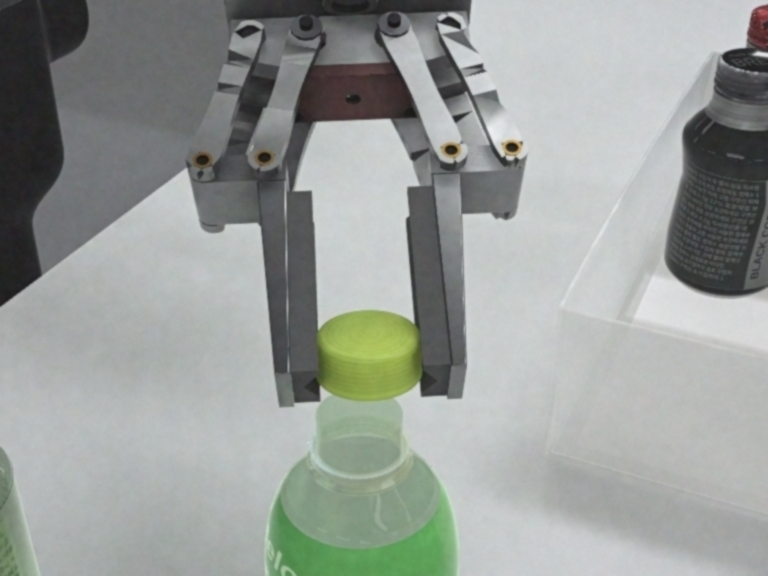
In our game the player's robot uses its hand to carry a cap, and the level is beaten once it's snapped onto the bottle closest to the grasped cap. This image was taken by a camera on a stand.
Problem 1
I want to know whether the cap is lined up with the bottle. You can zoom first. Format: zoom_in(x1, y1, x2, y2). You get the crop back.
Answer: zoom_in(290, 310, 490, 510)
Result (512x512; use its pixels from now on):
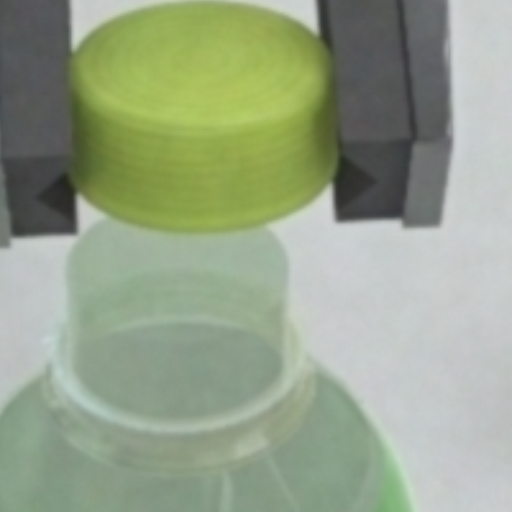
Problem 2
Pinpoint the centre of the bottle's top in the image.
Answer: (177, 268)
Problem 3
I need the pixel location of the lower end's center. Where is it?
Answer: (202, 159)
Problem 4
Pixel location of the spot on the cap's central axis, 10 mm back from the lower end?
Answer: (200, 82)
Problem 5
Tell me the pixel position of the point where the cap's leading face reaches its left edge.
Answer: (65, 162)
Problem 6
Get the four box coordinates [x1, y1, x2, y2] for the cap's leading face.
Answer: [66, 89, 338, 234]
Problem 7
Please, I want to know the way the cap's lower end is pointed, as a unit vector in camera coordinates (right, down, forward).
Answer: [0.01, 0.89, 0.47]
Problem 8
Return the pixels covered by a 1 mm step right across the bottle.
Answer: 8.8
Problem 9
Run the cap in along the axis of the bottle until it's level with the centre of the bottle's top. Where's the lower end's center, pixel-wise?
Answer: (203, 258)
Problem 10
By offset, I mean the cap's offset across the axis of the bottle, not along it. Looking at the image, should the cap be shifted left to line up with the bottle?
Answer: Yes
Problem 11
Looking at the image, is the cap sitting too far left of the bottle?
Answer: No
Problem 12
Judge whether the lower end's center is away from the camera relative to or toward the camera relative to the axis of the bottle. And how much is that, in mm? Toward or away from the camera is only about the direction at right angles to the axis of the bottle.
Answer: 2 mm away
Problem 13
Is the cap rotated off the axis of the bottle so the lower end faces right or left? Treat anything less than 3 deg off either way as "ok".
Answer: ok
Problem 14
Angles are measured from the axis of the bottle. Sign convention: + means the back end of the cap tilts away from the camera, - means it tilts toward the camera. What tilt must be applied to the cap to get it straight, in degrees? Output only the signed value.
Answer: -5.1
